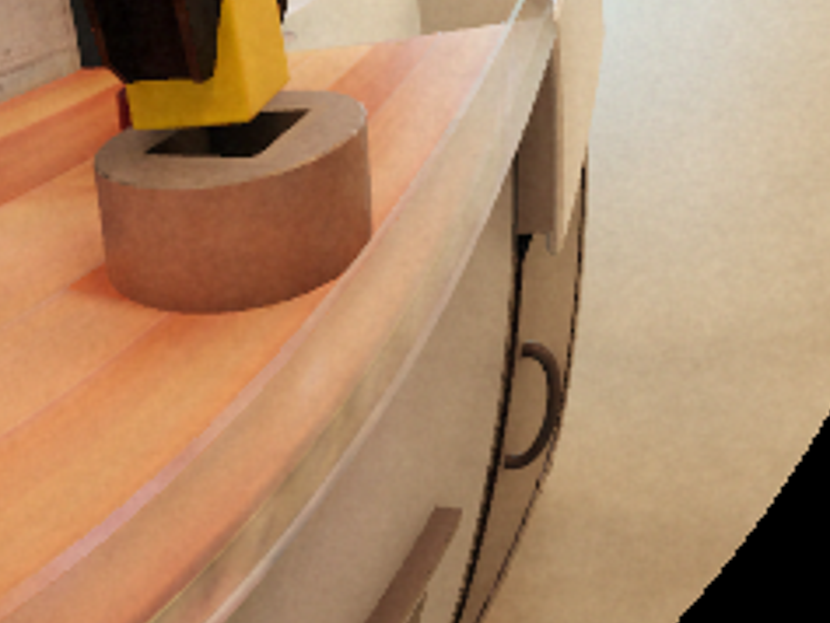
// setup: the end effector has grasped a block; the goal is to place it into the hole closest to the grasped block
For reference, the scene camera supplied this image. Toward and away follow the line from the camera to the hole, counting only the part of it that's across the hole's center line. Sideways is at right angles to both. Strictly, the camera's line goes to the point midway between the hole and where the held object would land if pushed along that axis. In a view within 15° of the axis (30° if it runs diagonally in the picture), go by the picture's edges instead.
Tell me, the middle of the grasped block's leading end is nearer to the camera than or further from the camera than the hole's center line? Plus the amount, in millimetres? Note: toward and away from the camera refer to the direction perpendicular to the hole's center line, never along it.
Unclear from this view: probably between 1.0 mm nearer and 11.0 mm further. I'd look again from closer, or from another side.
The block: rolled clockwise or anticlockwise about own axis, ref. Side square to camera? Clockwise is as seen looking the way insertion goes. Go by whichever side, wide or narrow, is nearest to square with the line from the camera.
clockwise
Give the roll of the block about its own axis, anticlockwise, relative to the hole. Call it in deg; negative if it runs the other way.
6.9
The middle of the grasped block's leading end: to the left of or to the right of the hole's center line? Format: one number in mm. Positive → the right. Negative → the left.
-2.5
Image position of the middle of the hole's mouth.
(228, 132)
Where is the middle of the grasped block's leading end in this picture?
(214, 107)
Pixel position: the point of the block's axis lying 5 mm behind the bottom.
(211, 86)
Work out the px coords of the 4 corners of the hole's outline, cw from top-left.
(140, 154), (206, 112), (312, 108), (256, 157)
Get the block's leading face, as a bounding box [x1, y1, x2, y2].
[131, 81, 292, 132]
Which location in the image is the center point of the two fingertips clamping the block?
(202, 63)
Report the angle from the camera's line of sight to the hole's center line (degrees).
72.7 degrees
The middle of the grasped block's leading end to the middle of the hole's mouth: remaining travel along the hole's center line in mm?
6.3 mm
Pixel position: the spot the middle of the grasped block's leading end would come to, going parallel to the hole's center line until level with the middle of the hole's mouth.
(217, 132)
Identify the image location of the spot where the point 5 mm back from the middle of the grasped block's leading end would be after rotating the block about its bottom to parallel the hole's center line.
(212, 86)
